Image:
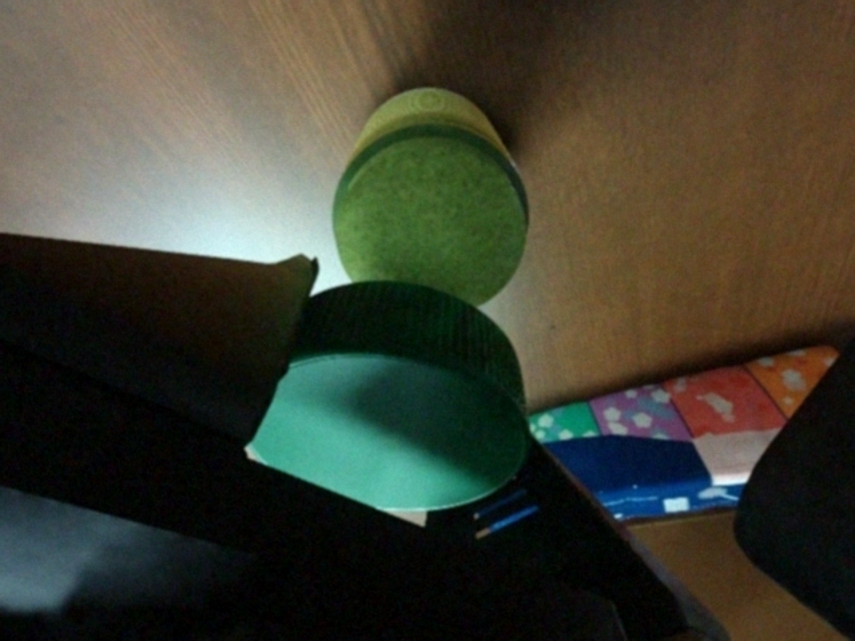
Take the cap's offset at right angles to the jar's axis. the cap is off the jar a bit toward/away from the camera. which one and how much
away, 20 mm
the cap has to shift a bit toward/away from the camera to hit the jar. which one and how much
toward, 20 mm
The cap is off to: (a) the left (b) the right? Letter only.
a
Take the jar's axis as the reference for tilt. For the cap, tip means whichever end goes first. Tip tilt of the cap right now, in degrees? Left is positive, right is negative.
-3.1°
